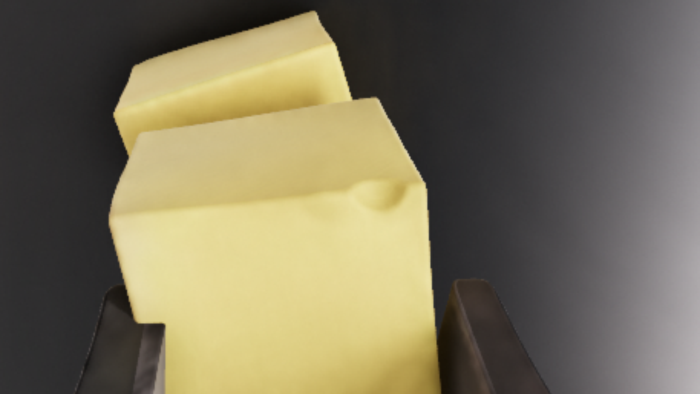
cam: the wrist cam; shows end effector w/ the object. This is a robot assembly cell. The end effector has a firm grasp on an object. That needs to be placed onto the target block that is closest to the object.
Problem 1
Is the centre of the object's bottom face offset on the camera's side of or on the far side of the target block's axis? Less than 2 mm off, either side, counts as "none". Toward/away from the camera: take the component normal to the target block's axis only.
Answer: Far side

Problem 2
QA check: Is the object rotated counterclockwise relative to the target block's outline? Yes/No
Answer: No

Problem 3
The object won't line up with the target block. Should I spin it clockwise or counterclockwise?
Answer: Spin it 7° counterclockwise.

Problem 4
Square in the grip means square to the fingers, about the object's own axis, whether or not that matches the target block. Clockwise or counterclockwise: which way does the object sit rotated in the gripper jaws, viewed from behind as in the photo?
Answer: Counterclockwise

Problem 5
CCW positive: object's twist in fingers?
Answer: +10°

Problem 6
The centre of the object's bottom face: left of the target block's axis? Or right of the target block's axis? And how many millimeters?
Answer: Right, 3 mm

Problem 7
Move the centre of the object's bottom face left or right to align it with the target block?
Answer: Left

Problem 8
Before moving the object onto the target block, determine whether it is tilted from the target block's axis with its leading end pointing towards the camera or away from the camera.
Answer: Towards
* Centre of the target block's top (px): [258, 186]
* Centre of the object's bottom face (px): [278, 227]
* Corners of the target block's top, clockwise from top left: [110, 109], [337, 42], [394, 255], [187, 315]
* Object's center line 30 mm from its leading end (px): [288, 324]
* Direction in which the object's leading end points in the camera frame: [-0.08, -0.43, 0.90]
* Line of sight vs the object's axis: 22 deg
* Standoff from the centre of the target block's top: 8 mm
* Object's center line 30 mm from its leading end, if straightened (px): [285, 313]
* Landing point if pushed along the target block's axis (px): [276, 210]
